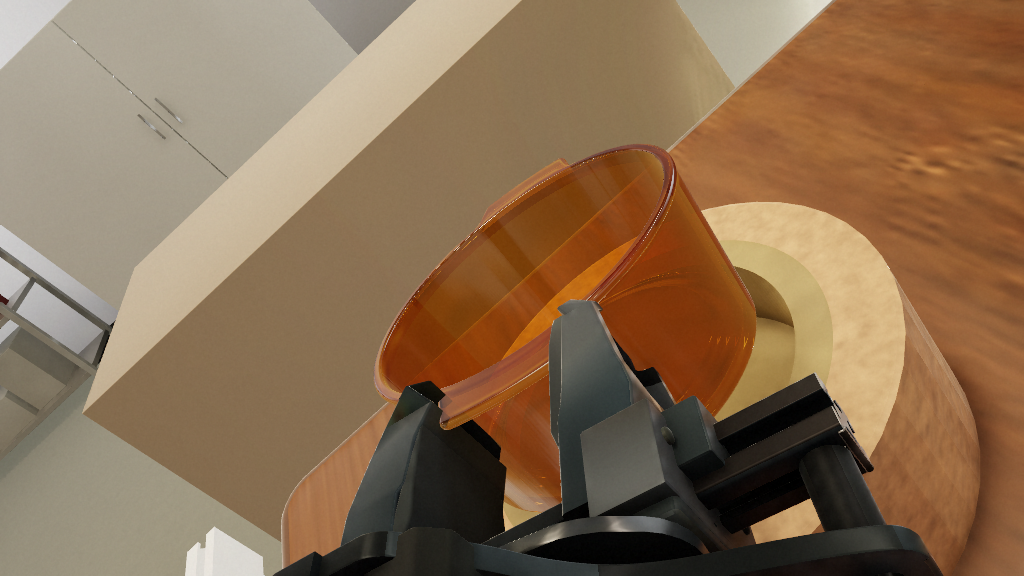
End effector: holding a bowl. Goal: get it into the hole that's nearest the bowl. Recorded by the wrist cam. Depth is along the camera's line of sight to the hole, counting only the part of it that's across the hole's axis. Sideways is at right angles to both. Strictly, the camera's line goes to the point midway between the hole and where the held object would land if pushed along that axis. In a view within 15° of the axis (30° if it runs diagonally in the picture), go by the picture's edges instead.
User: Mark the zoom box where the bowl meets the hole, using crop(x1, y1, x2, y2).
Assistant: crop(410, 56, 930, 576)
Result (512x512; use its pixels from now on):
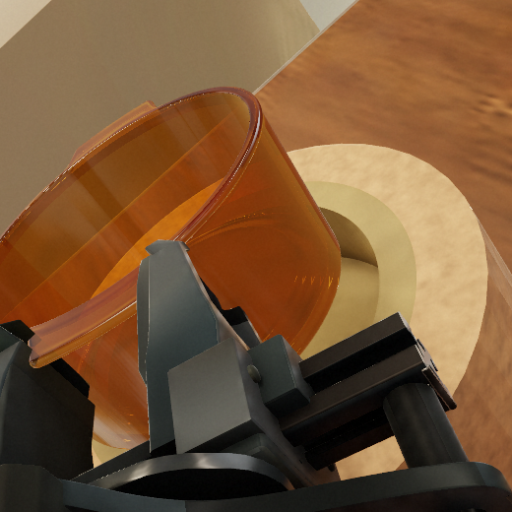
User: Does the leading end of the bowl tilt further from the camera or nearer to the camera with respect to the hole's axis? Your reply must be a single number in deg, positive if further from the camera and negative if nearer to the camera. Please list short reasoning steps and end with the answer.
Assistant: If it were straight, the bowl would be seen about 52° from end-on
It's seen about 60° from end-on
Its upper end leans 60 - 52 = 8° further from the camera, so its leading end points nearer to the camera
=> -8
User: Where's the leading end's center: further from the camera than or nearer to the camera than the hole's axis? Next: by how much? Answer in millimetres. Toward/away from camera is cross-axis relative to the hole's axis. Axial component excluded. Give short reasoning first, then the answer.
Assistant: Leading end at (199, 321), hole at (230, 322)
Gap along the axis ≈ 14.5 mm
Pushed straight in, it lands at (230, 353)
Its miss has a component of 22.1 px nearer to the camera
Scale that way ≈ 2.51 px/mm
Offset = 22.1 / 2.51 = 8.8 mm
=> 8.8 mm nearer
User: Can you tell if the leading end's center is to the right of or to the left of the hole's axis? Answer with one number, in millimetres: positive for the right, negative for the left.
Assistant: -5.6
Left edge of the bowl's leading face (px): (79, 421)
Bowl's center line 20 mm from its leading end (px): (152, 265)
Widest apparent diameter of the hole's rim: 315 px
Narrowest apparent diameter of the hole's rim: 205 px
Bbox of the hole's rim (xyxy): [107, 205, 379, 464]
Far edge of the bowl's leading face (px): (153, 271)
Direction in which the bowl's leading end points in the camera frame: [0.60, 0.72, 0.35]
